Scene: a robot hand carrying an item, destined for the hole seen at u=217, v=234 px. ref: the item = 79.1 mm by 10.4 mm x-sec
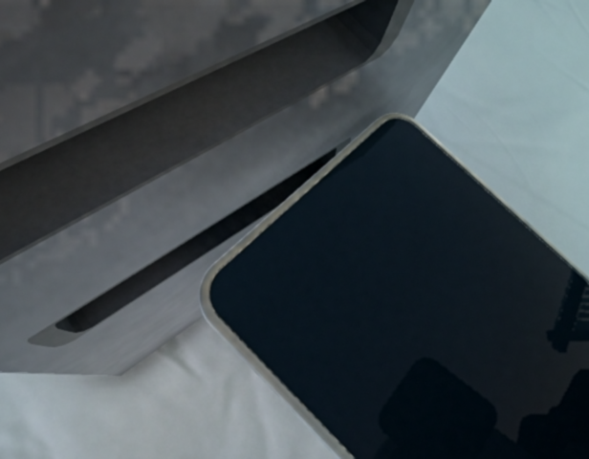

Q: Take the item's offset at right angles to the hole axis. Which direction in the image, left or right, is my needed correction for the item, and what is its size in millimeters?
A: Left, 25.1 mm

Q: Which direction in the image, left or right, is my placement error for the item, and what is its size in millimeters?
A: Right, 25.1 mm

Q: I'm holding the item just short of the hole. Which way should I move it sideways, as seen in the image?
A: Left.

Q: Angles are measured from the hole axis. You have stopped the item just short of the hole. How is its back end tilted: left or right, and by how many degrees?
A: Right, 7°

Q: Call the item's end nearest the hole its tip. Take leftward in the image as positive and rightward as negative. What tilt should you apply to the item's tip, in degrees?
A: -7°

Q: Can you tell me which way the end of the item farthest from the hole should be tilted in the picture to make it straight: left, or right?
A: Left

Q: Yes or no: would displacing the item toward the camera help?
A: No

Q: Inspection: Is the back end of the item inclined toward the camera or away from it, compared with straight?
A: The back end is inclined 7° away from the camera.

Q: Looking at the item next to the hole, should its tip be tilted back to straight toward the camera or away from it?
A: Its tip should be tilted back away from the camera.
